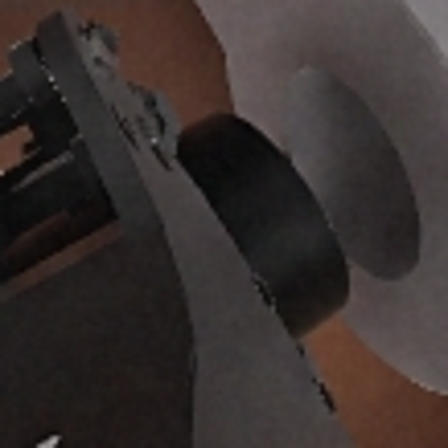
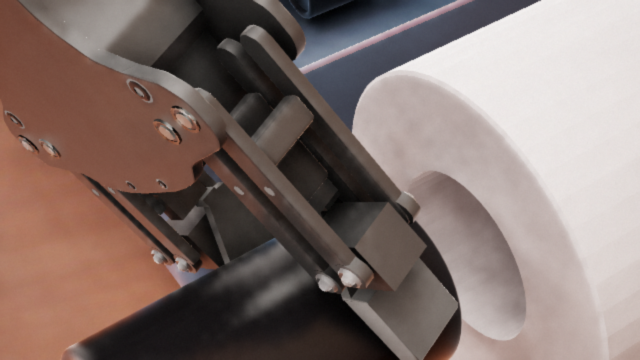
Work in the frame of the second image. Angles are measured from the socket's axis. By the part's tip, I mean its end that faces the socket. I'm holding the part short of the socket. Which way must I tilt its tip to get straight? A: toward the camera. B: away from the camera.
A
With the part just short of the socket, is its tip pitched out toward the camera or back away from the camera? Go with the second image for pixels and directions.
Back away from the camera
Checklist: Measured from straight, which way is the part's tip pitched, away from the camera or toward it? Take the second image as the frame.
The tip is pitched 7° away from the camera.
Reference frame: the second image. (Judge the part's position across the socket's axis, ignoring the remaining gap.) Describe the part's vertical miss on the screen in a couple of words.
Too far up
